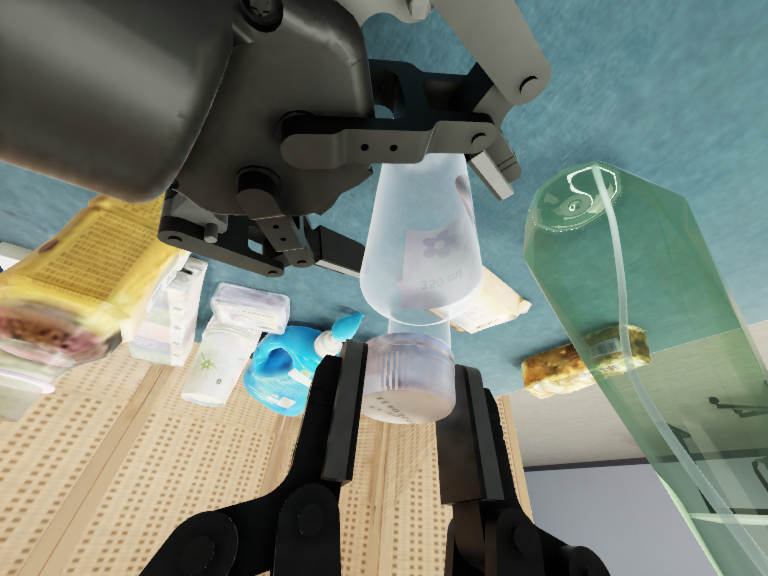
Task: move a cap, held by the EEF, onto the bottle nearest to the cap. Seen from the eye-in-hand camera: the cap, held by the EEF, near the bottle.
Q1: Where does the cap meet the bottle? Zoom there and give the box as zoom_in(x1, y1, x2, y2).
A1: zoom_in(310, 240, 510, 440)
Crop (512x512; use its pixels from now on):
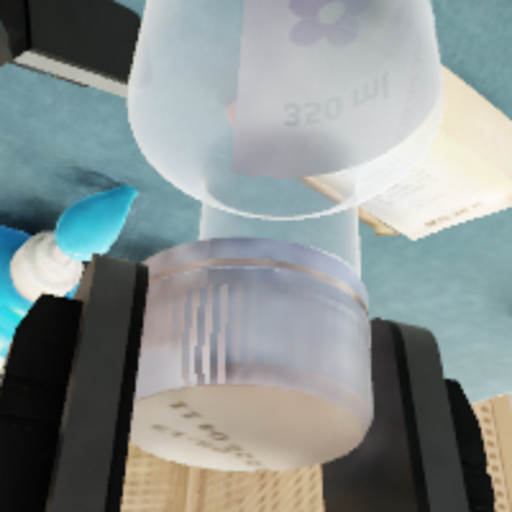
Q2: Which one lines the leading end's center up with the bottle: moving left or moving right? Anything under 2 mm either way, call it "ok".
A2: right
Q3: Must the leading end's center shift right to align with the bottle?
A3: yes
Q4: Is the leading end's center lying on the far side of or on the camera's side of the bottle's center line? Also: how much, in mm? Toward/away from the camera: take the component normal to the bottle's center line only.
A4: camera's side, 10.0 mm
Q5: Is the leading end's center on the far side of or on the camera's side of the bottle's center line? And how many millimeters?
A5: camera's side, 10.0 mm
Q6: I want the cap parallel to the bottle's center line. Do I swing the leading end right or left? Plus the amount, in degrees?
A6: right, 1 degree
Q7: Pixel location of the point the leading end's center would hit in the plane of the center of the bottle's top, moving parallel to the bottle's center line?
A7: (245, 250)
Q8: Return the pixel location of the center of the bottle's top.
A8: (277, 283)
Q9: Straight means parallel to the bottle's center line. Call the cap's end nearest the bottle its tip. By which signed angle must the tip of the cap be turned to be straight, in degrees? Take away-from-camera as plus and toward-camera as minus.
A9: -3°
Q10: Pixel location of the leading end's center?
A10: (244, 302)
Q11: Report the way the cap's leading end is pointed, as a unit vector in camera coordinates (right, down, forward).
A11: [0.06, -0.75, 0.66]
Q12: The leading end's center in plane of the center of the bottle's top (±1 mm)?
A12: no
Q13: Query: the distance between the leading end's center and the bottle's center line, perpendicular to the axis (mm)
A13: 11.1 mm
